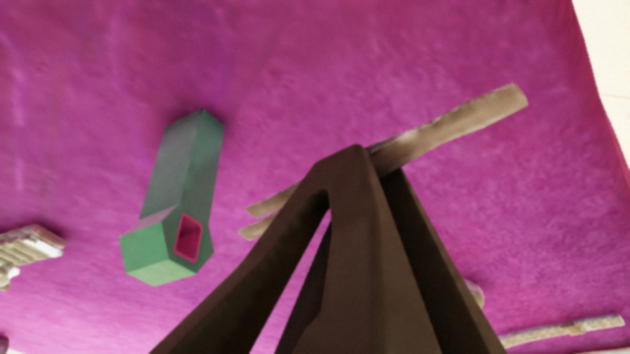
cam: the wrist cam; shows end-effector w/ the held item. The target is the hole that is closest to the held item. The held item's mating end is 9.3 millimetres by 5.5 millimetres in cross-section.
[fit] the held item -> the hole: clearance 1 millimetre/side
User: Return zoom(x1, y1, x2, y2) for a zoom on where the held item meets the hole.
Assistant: zoom(140, 150, 300, 310)
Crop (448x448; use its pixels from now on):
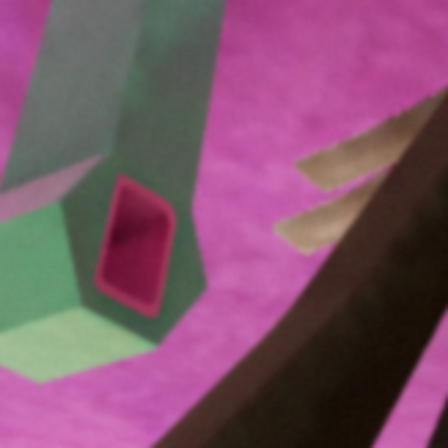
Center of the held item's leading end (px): (296, 209)
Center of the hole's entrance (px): (137, 245)
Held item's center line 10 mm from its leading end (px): (368, 173)
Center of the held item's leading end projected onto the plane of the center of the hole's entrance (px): (163, 253)
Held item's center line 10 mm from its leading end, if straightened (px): (373, 183)
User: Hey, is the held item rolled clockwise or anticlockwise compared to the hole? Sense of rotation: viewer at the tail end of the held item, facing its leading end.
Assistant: Clockwise
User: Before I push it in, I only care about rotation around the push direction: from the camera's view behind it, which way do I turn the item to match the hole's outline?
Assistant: Counterclockwise
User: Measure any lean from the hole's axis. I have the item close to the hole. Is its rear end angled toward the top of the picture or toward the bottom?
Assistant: Top
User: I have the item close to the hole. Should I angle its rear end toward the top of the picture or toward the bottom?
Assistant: Bottom
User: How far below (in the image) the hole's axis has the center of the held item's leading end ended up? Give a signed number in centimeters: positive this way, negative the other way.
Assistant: 0.17
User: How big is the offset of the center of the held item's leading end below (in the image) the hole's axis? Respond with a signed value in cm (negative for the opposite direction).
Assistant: 0.17
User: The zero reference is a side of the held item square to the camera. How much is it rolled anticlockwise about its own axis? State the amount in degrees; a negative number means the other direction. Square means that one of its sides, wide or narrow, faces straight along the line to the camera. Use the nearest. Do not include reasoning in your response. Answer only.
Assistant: 36
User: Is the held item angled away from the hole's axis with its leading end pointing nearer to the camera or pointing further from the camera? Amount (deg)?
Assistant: Further, 1°
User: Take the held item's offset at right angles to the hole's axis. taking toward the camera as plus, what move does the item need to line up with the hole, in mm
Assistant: +3.3 mm
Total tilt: 6°
